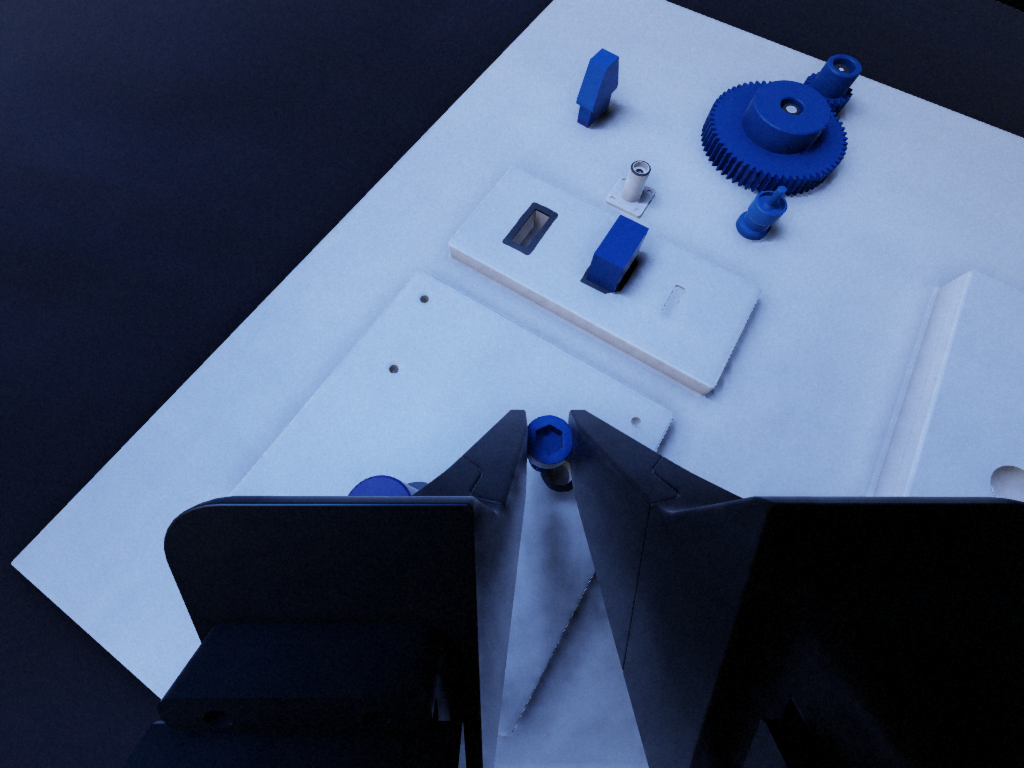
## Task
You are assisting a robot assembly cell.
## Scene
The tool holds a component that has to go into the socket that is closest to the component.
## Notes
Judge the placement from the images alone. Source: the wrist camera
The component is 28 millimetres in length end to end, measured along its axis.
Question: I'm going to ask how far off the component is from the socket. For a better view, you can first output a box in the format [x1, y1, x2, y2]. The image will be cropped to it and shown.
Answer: [460, 400, 580, 520]
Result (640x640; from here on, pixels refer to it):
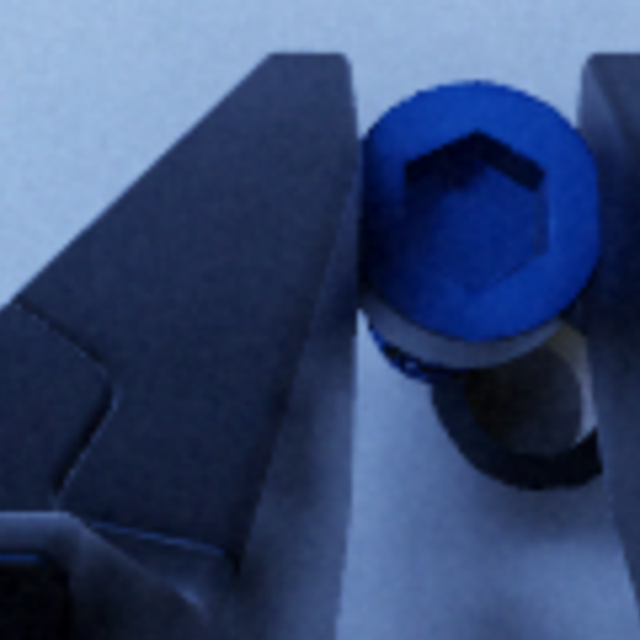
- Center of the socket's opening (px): (535, 383)
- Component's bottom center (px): (433, 313)
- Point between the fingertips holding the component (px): (438, 151)
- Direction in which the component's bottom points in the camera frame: [-0.01, 0.34, 0.94]

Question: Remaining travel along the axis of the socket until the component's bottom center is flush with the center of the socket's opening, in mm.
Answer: Hard to tell from nearly end-on: roughly 3 to 18 mm. A side view would settle it.
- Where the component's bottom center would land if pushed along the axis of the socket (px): (422, 337)

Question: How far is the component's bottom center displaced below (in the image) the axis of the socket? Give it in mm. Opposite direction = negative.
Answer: -3

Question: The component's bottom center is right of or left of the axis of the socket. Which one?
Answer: Left

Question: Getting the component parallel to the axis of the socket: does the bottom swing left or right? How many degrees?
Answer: Left, 1°

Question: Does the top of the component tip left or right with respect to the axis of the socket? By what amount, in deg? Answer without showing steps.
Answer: Left, 1°
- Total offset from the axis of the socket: 8 mm
